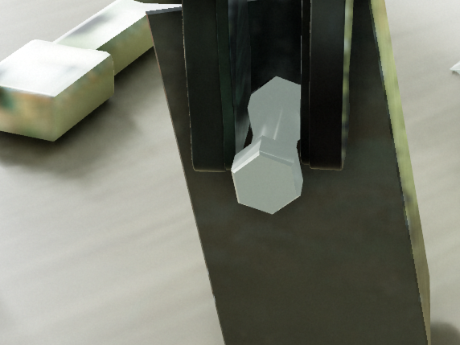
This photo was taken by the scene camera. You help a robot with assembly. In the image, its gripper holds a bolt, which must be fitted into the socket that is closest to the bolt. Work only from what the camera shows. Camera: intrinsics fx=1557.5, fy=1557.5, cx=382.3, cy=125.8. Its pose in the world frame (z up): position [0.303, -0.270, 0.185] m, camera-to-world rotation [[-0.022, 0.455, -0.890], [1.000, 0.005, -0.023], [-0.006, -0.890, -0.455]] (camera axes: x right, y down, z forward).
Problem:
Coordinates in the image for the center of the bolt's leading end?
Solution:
[282, 104]
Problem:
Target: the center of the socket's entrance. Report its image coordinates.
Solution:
[277, 109]
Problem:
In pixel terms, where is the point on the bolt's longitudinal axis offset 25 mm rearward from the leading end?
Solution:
[268, 170]
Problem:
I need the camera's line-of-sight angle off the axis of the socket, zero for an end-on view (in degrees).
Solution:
26.9 degrees
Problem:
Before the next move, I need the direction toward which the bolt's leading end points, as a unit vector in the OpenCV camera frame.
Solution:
[0.03, -0.44, 0.90]
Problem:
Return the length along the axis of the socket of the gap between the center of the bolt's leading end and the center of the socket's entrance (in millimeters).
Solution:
1 mm
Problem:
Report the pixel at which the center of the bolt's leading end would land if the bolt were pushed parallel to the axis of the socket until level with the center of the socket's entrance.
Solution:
[283, 101]
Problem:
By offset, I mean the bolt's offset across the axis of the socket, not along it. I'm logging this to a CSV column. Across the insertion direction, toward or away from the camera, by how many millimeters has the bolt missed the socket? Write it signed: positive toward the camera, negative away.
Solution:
2
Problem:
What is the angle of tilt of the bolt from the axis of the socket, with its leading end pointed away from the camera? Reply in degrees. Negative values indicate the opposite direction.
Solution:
0.7
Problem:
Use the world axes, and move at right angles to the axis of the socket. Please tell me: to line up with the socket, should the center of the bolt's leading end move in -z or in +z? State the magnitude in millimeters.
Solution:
-z, 2 mm
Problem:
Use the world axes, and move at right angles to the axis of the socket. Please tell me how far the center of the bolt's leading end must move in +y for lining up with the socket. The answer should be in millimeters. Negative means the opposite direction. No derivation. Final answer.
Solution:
-1
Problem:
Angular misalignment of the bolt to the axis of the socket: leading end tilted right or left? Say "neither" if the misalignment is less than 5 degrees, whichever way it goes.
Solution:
neither
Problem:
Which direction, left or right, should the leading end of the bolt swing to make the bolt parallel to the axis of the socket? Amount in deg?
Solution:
left, 1.0 degrees
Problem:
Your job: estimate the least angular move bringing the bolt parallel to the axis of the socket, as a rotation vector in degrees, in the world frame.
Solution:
[0, 1, 1]
